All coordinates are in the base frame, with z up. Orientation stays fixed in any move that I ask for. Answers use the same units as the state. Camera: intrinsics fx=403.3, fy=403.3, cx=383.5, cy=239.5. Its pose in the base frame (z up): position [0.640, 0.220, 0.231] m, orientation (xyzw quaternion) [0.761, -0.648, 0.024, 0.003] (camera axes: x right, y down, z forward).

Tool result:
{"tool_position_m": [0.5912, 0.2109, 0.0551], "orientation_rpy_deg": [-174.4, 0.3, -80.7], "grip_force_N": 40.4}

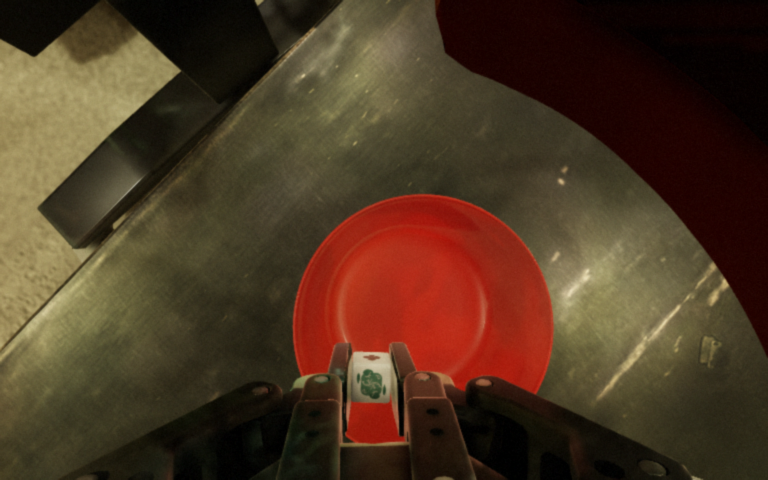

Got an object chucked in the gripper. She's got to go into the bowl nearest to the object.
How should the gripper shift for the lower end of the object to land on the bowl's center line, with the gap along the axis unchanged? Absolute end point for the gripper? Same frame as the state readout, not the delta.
[0.6127, 0.1898, 0.0551]
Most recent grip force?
40.4 N
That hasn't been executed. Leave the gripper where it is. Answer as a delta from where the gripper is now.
[0.0000, 0.0000, 0.0000]
